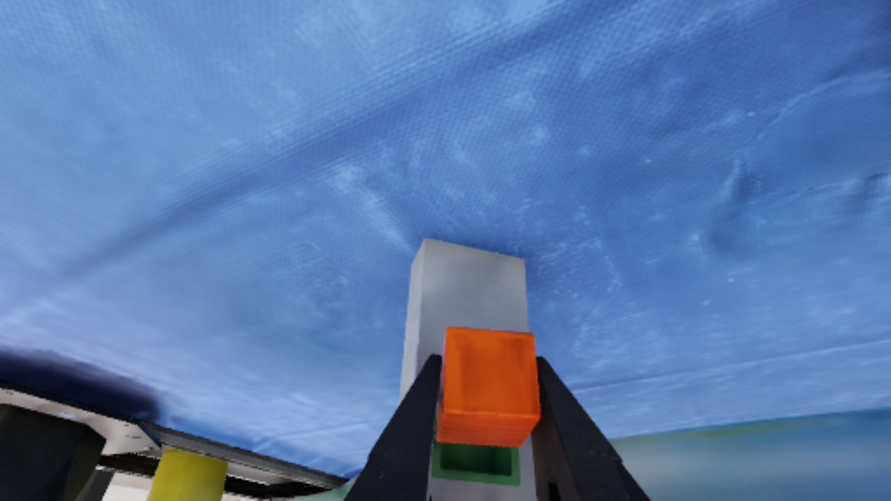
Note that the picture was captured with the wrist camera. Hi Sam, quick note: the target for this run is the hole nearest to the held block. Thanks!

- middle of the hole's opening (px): (476, 433)
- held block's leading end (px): (478, 403)
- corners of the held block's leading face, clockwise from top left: (439, 363), (517, 368), (521, 448), (435, 442)
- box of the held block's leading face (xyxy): [435, 363, 521, 448]
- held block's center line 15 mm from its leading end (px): (486, 384)
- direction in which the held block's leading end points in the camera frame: [-0.09, 0.61, 0.78]
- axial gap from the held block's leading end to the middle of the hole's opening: 29 mm
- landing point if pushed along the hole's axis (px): (449, 428)
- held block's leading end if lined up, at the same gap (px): (510, 410)
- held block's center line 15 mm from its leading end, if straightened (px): (497, 388)

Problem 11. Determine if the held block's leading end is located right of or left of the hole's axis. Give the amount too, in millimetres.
left, 10 mm

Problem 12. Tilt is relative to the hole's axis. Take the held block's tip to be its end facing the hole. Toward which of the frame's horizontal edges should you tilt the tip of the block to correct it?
Toward the top edge

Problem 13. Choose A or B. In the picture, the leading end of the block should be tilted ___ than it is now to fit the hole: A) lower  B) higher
B

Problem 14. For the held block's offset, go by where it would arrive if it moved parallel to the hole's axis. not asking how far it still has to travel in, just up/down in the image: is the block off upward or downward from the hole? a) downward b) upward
b
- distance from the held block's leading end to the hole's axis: 10 mm
